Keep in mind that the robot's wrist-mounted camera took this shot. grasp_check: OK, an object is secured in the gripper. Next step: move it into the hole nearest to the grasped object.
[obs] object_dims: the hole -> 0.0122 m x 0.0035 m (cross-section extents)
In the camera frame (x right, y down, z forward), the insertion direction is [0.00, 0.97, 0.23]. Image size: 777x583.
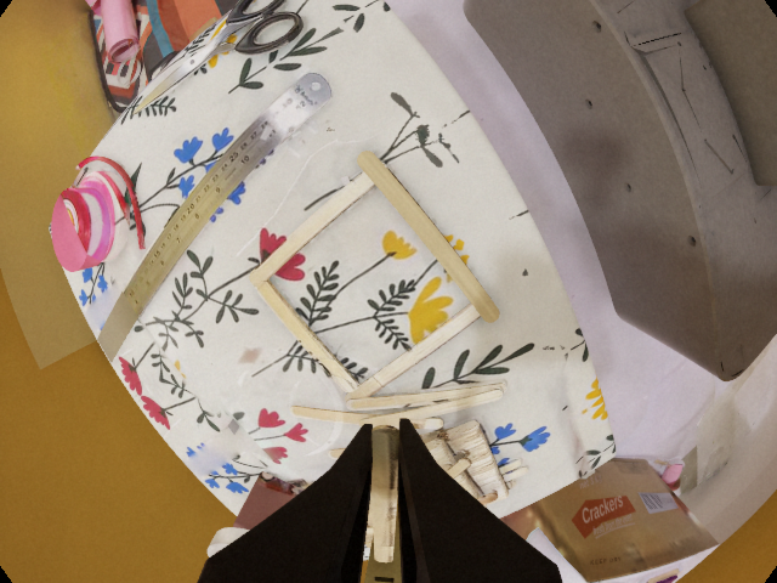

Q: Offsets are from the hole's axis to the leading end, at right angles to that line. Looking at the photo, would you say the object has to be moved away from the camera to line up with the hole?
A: No
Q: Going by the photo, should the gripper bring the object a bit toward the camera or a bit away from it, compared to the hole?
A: A bit toward the camera, 2.9 mm.
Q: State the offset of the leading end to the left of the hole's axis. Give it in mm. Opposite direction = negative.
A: -0.2
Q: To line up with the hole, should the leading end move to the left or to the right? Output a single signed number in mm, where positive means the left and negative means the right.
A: 0.2
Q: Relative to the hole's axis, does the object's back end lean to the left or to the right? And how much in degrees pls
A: 1° right
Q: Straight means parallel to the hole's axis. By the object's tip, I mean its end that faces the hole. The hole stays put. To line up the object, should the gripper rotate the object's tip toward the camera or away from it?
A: Rotate the tip 9° toward the camera.
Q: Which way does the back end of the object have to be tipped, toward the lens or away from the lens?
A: Away from the lens
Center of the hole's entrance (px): (384, 579)
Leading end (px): (383, 561)
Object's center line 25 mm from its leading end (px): (383, 545)
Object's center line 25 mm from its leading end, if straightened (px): (383, 540)
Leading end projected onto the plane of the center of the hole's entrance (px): (384, 575)
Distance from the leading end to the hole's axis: 2.9 mm
